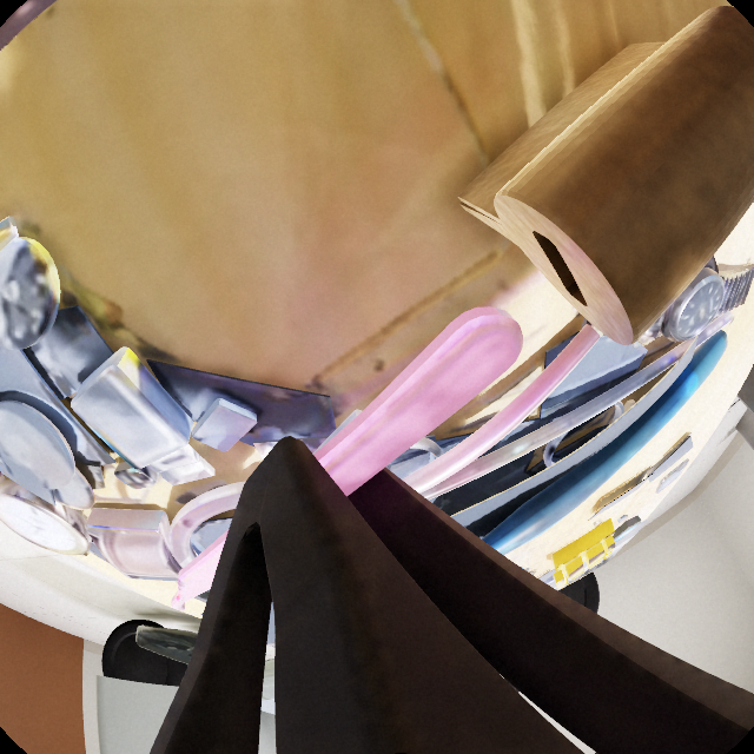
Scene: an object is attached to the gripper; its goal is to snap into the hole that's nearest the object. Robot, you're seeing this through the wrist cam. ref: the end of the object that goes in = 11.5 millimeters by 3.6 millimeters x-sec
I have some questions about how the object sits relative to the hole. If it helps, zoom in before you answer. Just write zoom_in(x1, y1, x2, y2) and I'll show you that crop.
zoom_in(290, 220, 640, 570)
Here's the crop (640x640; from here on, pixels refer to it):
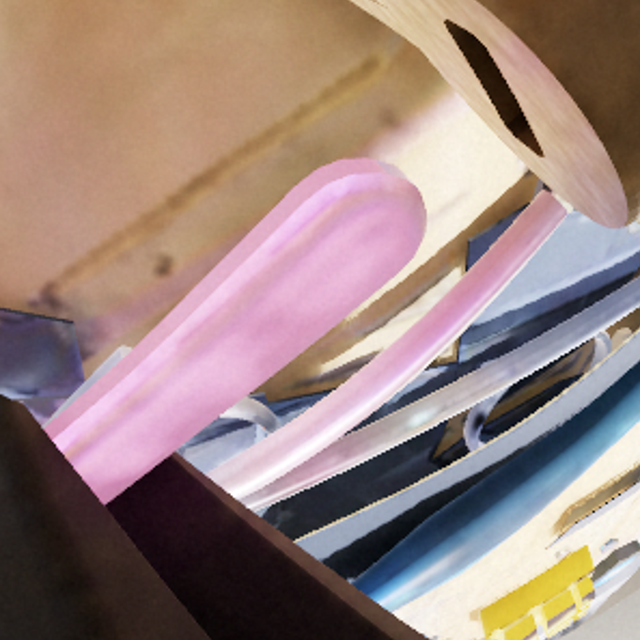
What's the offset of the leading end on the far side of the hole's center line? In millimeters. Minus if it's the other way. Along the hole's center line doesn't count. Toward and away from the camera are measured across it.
+2.9
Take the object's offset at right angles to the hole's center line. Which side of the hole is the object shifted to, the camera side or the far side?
The far side, 2.9 mm.
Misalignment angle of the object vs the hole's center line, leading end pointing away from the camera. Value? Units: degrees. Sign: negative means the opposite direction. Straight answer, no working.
-1
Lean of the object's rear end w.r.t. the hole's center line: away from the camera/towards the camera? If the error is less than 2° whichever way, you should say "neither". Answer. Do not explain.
neither
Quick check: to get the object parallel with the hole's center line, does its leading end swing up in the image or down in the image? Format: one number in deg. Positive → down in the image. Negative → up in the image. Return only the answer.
-1
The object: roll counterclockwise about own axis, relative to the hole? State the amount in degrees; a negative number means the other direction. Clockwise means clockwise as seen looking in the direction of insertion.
+2
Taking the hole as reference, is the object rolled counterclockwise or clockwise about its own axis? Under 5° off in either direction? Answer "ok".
ok
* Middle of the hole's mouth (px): [498, 92]
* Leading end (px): [413, 181]
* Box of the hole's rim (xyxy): [444, 18, 545, 157]
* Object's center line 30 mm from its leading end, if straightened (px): [122, 439]
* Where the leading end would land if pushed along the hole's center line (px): [495, 103]
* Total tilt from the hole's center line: 1°
